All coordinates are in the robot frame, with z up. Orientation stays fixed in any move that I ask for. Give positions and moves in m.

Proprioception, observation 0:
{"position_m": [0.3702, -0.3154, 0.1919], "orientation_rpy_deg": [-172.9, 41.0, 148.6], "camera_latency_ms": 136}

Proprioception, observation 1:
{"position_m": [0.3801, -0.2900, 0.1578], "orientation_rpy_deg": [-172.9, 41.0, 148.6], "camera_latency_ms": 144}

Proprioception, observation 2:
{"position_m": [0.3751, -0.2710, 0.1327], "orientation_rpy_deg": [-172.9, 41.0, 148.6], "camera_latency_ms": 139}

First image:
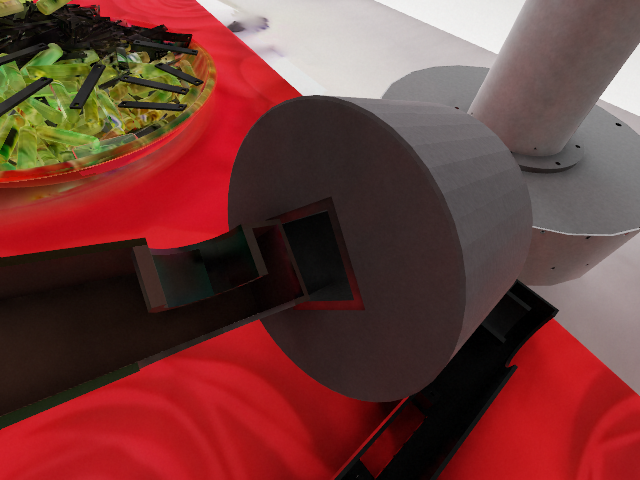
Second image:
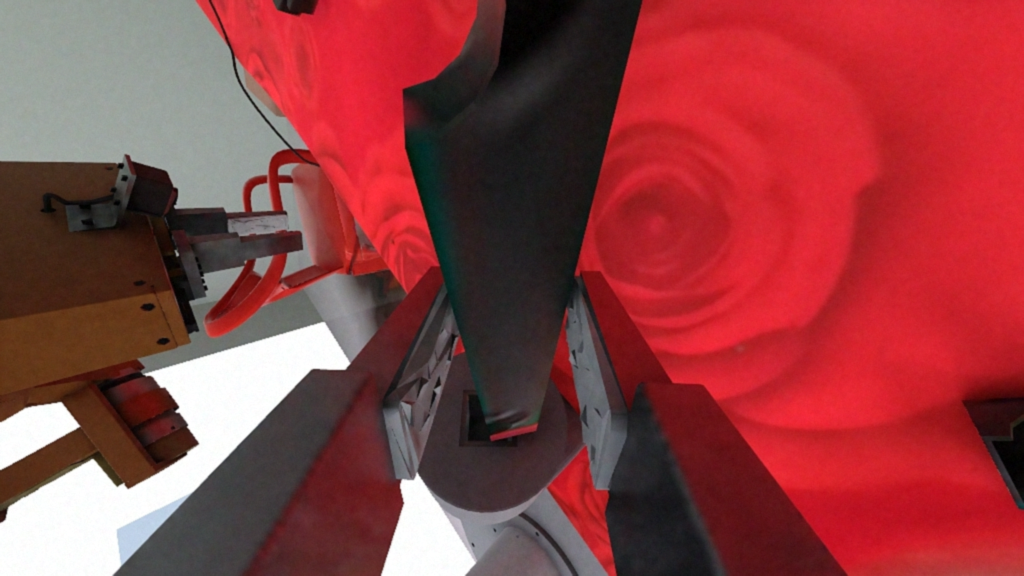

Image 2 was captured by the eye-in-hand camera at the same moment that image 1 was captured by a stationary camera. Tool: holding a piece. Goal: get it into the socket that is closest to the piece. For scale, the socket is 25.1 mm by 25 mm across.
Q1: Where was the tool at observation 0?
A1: [0.3702, -0.3154, 0.1919]
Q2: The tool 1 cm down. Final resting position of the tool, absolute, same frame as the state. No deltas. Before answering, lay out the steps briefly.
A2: Now at [0.3751, -0.2710, 0.1327]
Move by [0.0000, 0.0000, -0.0100]
x: 0.3751 + 0.0000 = 0.3751
y: -0.2710 + 0.0000 = -0.2710
z: 0.1327 - 0.0100 = 0.1227
So: [0.3751, -0.2710, 0.1227]
